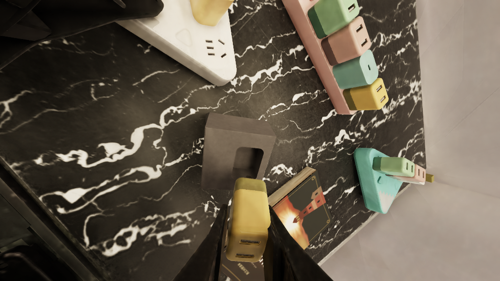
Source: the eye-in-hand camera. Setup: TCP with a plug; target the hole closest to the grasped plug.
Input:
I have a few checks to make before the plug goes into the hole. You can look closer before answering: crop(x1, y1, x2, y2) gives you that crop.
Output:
crop(160, 110, 310, 260)
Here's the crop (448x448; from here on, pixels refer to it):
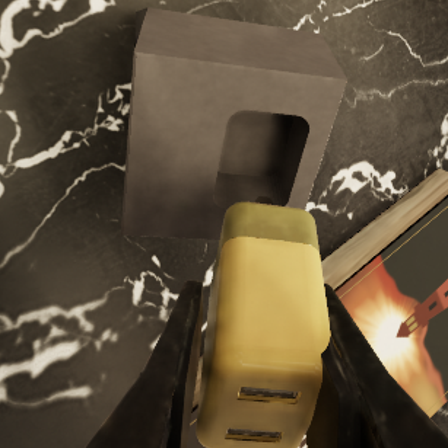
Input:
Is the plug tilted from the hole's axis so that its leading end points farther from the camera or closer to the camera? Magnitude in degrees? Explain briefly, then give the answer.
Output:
If it were straight, the plug would be seen about 45° from end-on
It's seen about 45° from end-on
Its back end leans 45 - 45 = 0°
Answer: 0°
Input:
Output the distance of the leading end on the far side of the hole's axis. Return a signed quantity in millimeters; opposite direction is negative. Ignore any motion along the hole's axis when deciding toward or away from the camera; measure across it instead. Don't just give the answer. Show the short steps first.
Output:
Leading end at (260, 211), hole at (259, 164)
Gap along the axis ≈ 8.4 mm
Pushed straight in, it lands at (257, 194)
Its miss has a component of 29.0 px farther from the camera
Scale that way ≈ 2.2 px/mm
Offset = 29.0 / 2.2 = 13.2 mm
Answer: +13.2
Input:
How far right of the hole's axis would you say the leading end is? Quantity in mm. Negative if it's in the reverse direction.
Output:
-2.2
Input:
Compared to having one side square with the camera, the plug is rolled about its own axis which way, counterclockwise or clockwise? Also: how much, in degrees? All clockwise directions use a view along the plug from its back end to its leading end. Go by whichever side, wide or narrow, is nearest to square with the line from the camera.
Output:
11° clockwise
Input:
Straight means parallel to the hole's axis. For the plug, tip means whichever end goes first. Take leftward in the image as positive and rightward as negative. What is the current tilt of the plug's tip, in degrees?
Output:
-6°
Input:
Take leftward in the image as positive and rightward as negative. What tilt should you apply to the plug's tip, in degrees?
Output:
6°
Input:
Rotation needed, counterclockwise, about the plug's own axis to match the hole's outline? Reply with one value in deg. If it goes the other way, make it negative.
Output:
-1
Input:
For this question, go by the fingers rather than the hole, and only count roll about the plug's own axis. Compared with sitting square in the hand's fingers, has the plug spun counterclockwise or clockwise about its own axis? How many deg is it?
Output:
6° clockwise
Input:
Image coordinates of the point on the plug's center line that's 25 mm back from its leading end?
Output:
(260, 274)
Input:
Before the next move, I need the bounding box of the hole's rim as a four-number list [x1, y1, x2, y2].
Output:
[210, 108, 313, 212]
